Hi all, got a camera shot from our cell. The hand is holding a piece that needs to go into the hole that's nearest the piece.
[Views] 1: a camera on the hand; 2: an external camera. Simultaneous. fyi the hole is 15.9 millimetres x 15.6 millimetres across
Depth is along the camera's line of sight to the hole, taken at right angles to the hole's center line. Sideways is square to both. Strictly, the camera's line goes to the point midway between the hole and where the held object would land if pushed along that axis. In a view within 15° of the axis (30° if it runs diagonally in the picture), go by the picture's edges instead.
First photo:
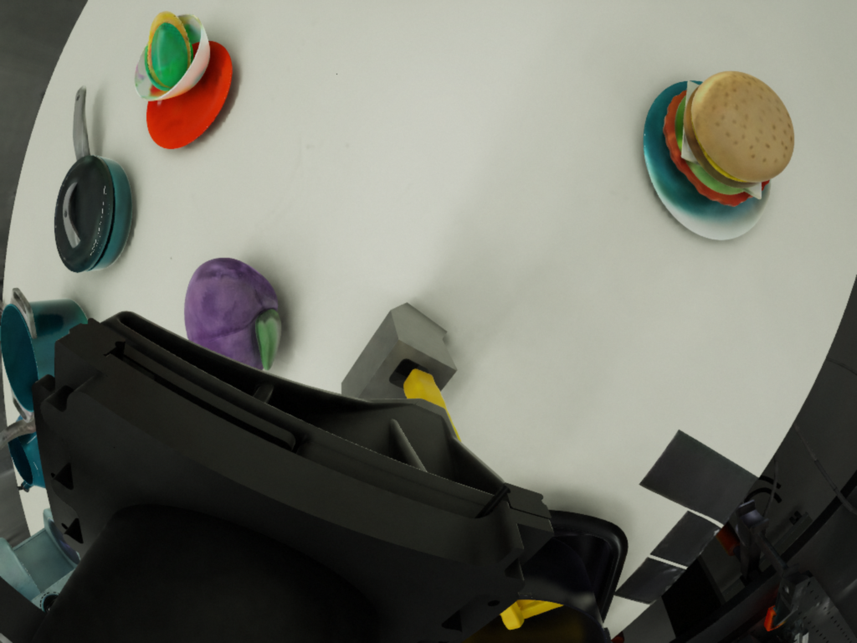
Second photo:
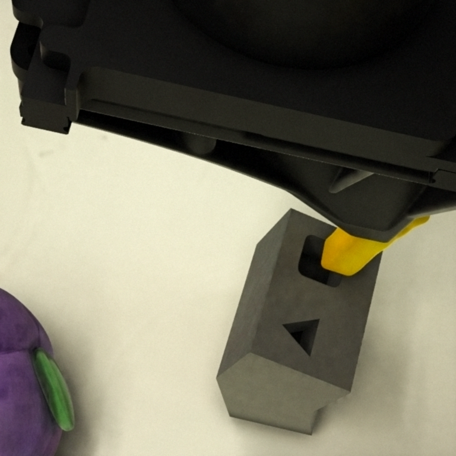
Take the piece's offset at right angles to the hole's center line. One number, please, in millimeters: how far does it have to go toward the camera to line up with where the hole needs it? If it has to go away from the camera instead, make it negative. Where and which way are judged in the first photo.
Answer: +1.6 mm

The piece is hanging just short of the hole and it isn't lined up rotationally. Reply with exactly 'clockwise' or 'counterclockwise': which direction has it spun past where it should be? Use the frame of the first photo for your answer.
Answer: counterclockwise

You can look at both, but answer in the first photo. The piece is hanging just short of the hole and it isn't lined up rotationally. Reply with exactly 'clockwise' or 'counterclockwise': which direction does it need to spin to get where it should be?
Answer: clockwise

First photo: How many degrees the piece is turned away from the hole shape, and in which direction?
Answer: 5° counterclockwise

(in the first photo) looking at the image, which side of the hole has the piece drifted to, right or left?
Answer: right
